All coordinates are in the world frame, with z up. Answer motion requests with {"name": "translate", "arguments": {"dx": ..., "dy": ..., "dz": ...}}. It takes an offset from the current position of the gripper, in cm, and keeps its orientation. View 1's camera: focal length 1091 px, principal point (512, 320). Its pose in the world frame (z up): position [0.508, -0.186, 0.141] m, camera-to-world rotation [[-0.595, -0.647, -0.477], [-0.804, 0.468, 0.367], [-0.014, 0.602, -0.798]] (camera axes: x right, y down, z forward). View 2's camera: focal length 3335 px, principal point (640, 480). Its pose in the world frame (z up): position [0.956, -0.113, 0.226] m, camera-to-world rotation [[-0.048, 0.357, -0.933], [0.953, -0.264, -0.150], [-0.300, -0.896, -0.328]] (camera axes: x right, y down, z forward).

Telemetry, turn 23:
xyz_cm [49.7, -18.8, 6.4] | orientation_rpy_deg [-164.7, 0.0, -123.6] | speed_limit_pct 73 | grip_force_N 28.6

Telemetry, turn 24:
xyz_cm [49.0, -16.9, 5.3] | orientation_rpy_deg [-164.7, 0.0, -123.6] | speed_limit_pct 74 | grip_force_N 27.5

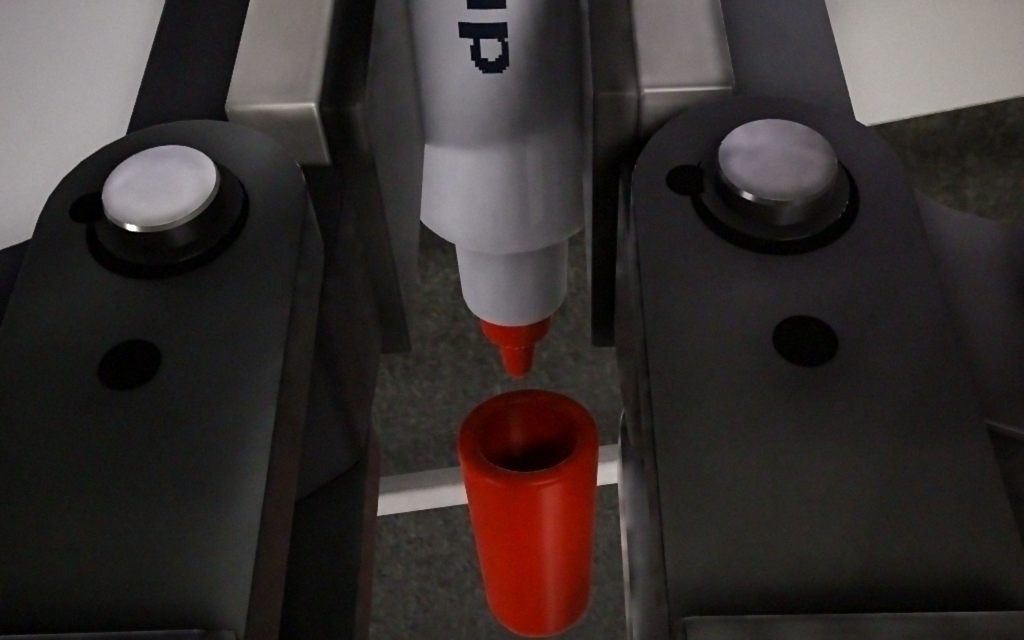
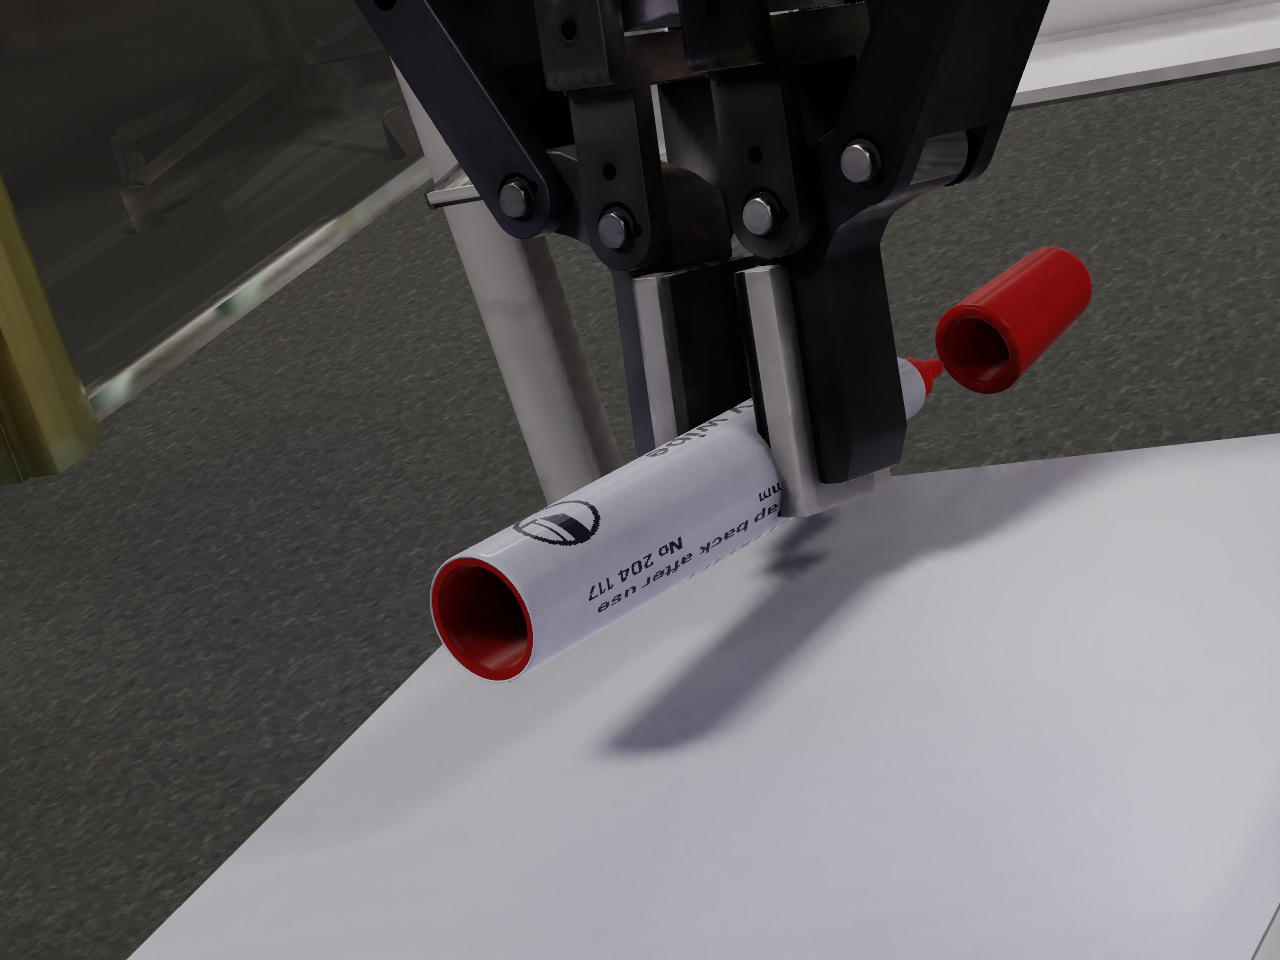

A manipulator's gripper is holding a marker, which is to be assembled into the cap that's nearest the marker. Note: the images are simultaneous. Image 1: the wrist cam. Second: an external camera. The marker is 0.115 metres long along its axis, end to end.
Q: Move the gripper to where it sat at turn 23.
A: {"name": "translate", "arguments": {"dx": 0.7, "dy": -1.9, "dz": 1.1}}

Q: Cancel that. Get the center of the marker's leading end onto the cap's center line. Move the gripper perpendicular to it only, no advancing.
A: {"name": "translate", "arguments": {"dx": 0.0, "dy": 0.0, "dz": -0.3}}

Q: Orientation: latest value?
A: [-164.7, 0.0, -123.6]
